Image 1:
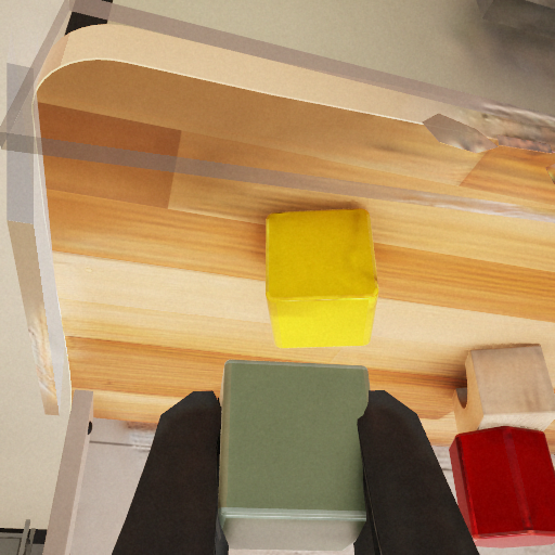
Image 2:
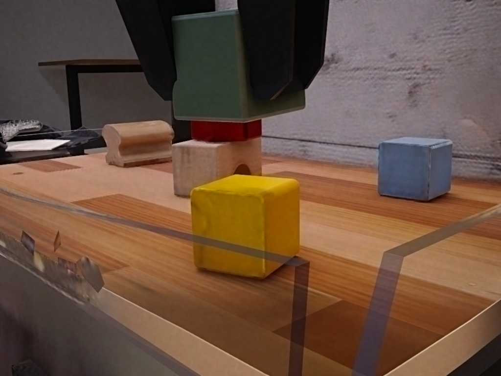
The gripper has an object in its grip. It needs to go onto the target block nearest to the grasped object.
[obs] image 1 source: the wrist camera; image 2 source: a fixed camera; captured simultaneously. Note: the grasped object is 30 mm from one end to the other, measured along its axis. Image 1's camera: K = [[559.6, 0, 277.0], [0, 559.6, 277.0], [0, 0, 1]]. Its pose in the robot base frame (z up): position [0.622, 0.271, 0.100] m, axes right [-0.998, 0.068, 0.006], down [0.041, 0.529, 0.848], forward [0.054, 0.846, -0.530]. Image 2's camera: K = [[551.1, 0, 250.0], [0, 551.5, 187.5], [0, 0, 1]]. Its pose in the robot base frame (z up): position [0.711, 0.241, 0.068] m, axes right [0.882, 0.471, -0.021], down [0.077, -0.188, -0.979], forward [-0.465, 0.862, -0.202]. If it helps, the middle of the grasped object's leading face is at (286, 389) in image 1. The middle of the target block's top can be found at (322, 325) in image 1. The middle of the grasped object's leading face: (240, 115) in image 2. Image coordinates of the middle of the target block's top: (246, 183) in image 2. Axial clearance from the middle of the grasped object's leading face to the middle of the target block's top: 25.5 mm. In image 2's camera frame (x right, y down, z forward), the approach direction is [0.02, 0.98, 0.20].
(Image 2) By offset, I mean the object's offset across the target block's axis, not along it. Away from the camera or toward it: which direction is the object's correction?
Away from the camera.
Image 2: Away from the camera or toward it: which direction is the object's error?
Toward the camera.
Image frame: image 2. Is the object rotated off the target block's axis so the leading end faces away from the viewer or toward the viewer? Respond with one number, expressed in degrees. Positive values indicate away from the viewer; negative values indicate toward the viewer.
+3
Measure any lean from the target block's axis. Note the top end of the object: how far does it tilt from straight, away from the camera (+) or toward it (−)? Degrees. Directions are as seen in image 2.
-3°
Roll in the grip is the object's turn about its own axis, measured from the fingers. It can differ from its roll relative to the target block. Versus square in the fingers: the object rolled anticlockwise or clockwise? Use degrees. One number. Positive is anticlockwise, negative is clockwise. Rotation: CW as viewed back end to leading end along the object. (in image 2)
-9
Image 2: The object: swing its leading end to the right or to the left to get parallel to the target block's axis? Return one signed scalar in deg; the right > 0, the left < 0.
-2
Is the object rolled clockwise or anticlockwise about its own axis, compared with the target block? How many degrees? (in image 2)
12° clockwise
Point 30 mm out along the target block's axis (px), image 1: (328, 434)
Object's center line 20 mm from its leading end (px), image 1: (288, 481)
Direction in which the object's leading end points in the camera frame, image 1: [-0.01, -0.81, 0.59]
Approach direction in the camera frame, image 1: [-0.01, -0.85, 0.53]
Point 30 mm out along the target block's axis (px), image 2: (244, 97)
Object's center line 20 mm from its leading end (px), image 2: (236, 48)
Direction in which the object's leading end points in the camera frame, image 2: [0.06, 0.96, 0.26]
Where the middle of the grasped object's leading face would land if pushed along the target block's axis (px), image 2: (242, 196)
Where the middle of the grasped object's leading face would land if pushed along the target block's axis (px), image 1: (285, 291)
